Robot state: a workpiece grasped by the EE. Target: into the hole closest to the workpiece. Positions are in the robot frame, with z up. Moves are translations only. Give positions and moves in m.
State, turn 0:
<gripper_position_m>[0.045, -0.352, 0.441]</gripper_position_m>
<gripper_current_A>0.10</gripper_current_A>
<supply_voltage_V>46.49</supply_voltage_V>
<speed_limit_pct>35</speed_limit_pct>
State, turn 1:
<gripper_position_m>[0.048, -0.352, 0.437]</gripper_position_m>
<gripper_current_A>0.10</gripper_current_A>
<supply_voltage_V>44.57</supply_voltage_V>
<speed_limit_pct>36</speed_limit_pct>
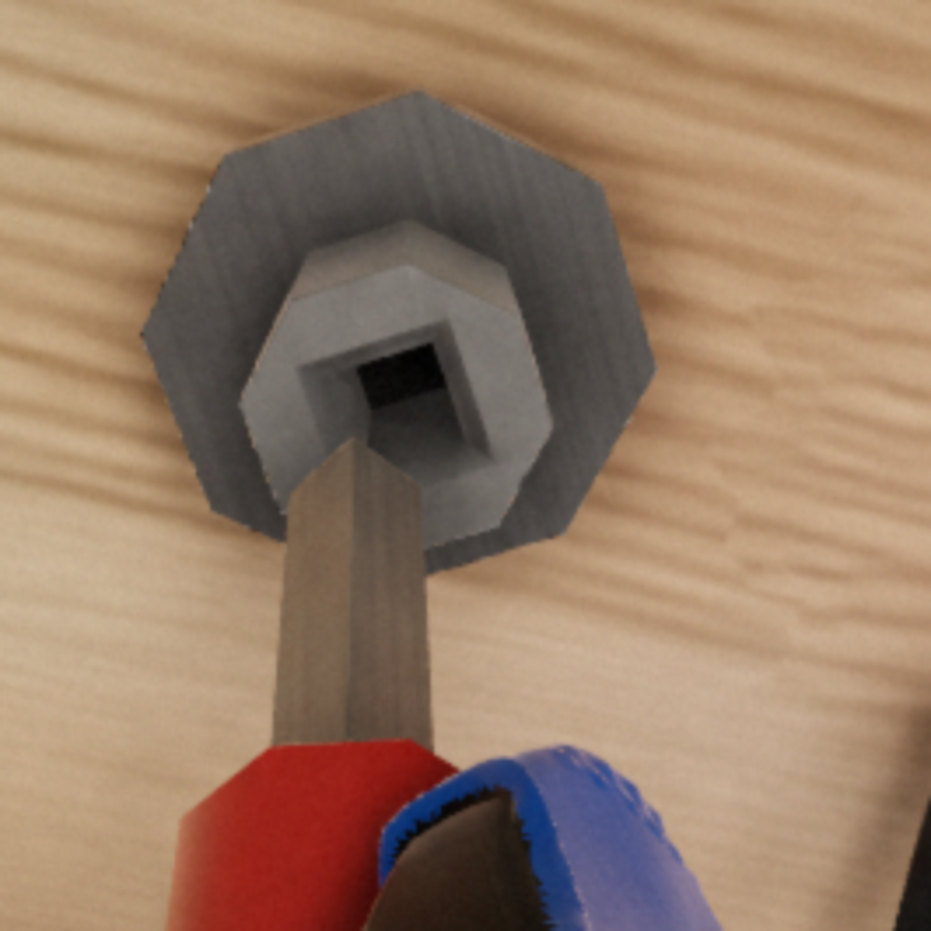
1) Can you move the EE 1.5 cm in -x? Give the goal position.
[0.033, -0.352, 0.437]
